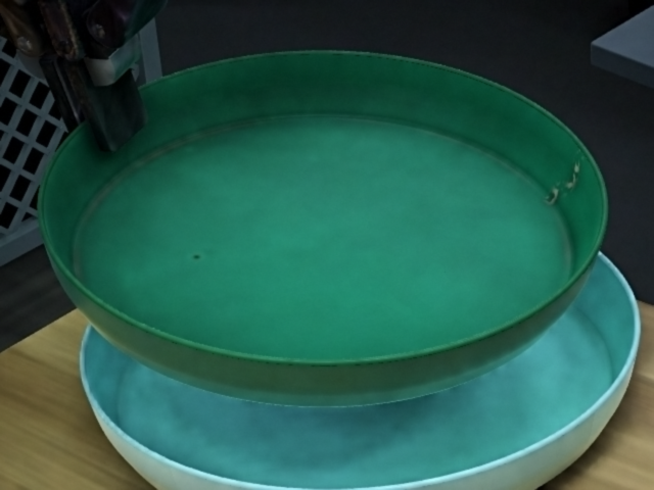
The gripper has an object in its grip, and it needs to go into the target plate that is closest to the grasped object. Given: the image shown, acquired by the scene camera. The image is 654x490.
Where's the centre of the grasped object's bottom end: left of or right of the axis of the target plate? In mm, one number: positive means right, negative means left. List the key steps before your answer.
Lower end at (322, 249), target plate at (358, 325)
Gap along the axis ≈ 24.2 mm
Pushed straight in, it lands at (328, 312)
Its miss has a component of 28.2 px left
Scale that way ≈ 3.02 px/mm
Offset = 28.2 / 3.02 = 9.3 mm
So: -9.3
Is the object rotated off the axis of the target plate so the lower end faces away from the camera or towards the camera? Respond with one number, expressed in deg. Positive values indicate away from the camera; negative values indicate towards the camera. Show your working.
If it were straight, the object would be seen about 61° from end-on
It's seen about 56° from end-on
Its top leans 61 - 56 = 5° towards the camera, so its lower end points away from the camera
So: 5
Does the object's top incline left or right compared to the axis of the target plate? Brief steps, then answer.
Lower end at (322, 249)
20 mm back along its center line: (322, 198)
If it were straight, that would be at (317, 196)
The difference has a component of 5.1 px right
At about 3.1 px/mm, that's 5.1 / 3.1 = 1.6 mm
Its top leans asin(1.6 / 20) = 5° that way, so its lower end points left
So: right
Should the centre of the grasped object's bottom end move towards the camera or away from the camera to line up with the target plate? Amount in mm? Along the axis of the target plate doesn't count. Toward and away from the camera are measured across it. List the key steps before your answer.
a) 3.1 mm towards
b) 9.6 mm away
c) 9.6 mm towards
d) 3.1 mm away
Lower end at (322, 249), target plate at (358, 325)
Gap along the axis ≈ 24.2 mm
Pushed straight in, it lands at (328, 312)
Its miss has a component of 15.0 px away from the camera
Scale that way ≈ 1.57 px/mm
Offset = 15.0 / 1.57 = 9.6 mm
So: c
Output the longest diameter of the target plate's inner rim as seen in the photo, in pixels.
549 px
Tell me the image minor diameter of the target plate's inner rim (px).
289 px
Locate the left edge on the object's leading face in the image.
(64, 255)
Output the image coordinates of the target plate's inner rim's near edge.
(374, 486)
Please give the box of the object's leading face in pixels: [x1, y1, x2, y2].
[67, 118, 578, 411]
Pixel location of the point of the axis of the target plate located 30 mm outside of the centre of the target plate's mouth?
(351, 246)
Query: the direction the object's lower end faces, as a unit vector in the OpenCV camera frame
[-0.01, 0.83, 0.56]
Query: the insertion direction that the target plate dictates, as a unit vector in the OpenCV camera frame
[0.08, 0.87, 0.49]
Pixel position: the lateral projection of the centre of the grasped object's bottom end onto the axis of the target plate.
(352, 261)
